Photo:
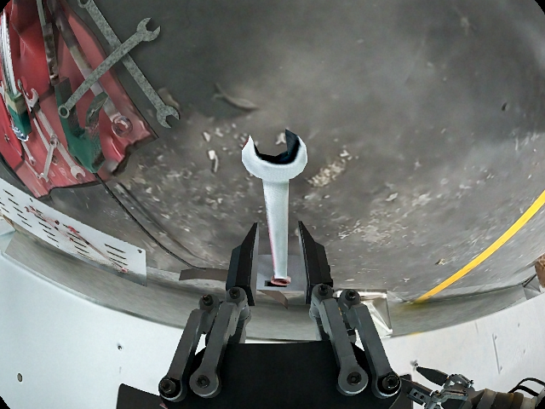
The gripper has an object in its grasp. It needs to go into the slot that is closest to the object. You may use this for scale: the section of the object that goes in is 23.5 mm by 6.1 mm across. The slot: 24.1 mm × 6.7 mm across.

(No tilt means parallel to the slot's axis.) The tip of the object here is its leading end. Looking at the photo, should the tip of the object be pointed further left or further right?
It should be pointed further right.

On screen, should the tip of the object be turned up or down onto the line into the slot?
up

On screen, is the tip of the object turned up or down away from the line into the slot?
down

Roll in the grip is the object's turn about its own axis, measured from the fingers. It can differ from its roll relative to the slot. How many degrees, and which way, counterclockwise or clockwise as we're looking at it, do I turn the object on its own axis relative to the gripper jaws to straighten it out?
4.9 degrees counterclockwise

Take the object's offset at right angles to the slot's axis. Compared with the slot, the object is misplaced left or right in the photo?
Right

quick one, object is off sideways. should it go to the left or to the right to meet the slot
to the left

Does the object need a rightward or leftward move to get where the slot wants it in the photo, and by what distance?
Leftward, 7.2 mm
